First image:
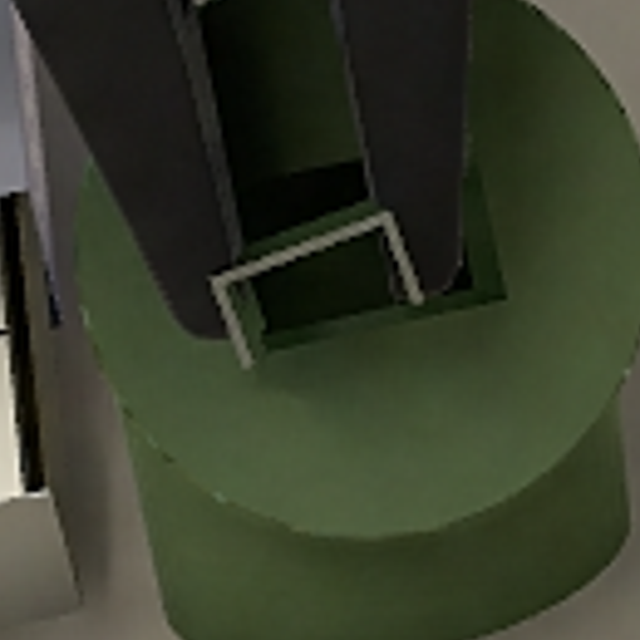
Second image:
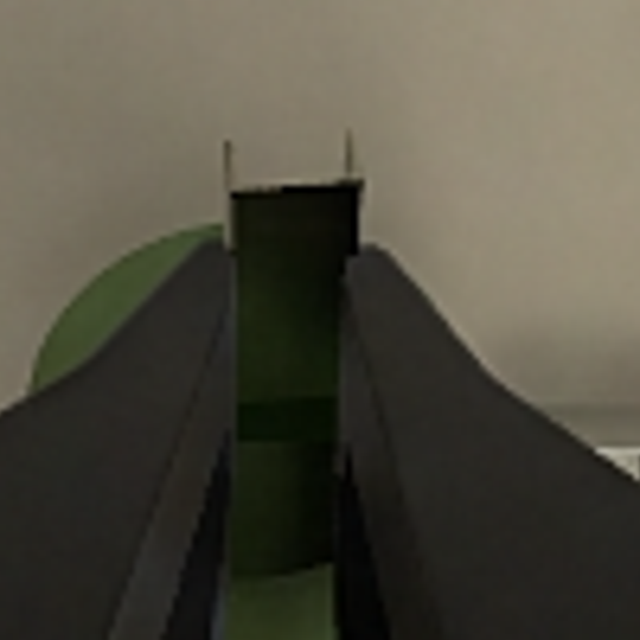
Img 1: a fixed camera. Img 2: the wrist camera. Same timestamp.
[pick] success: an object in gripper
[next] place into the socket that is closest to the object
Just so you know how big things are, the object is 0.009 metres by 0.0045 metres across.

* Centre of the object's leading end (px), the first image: (316, 261)
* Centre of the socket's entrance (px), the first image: (370, 242)
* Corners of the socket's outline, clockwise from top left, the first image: (231, 185), (471, 134), (507, 299), (266, 352)
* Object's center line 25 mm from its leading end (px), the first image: (316, 289)
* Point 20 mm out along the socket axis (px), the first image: (403, 252)
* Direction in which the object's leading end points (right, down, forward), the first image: [-0.03, 0.06, 1.00]
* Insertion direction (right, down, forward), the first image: [-0.09, 0.08, 0.99]
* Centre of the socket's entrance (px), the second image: (245, 388)
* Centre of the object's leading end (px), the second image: (287, 374)
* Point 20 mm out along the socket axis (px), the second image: (227, 225)
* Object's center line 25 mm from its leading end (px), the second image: (293, 160)
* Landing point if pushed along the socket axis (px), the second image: (288, 384)
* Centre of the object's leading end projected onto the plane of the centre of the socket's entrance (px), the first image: (315, 260)
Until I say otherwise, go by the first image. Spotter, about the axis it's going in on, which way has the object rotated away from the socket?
Counterclockwise
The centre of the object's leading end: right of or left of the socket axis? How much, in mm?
Left, 3 mm
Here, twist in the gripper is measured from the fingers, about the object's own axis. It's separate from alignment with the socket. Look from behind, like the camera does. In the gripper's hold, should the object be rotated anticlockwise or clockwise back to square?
It should be rotated clockwise by 9 degrees.
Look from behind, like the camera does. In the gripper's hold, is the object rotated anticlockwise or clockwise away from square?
It's rotated anticlockwise by 9 degrees.
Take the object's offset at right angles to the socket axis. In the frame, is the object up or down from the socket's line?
It's down from the line in the frame.
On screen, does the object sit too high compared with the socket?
No
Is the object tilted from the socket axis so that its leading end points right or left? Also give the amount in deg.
Right, 4°
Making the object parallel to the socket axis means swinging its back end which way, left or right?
Right
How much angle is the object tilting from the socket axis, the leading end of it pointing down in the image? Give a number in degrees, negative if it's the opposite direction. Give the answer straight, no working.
-1
